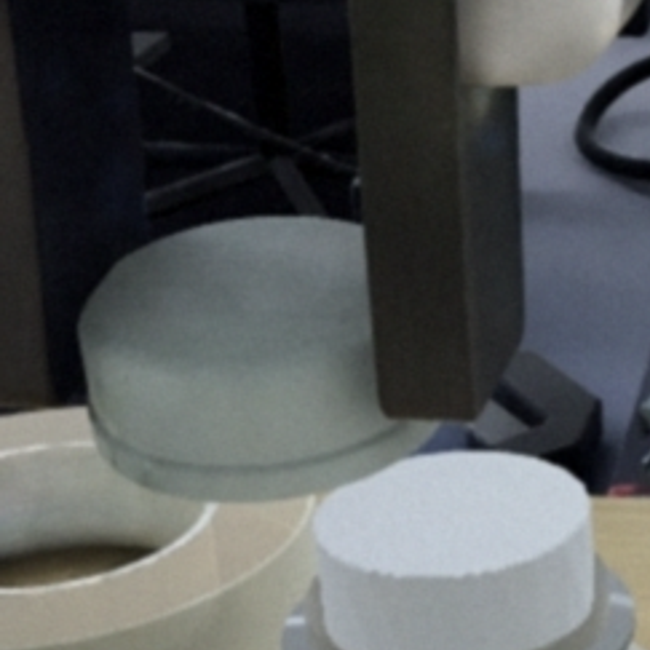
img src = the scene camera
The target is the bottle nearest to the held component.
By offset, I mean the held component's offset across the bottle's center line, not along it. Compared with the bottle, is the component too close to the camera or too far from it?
Too far
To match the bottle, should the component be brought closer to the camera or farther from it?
Closer
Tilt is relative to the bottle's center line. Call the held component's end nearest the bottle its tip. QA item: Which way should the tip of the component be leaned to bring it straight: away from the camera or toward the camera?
The tip should be leaned 7.8° toward the camera.
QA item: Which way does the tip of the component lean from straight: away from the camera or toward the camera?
The tip leans 7.8° away from the camera.
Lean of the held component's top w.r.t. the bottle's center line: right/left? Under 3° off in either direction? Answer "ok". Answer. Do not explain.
ok
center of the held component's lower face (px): (277, 406)
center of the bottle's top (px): (453, 509)
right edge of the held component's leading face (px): (451, 386)
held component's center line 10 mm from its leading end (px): (260, 303)
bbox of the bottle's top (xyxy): [313, 449, 590, 576]
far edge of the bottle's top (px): (443, 450)
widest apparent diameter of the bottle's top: 279 px
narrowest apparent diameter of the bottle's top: 124 px
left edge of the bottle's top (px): (311, 524)
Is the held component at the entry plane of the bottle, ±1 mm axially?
no
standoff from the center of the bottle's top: 6.7 mm
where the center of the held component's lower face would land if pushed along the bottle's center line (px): (285, 477)
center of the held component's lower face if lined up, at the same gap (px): (448, 437)
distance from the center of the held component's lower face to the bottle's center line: 15.9 mm
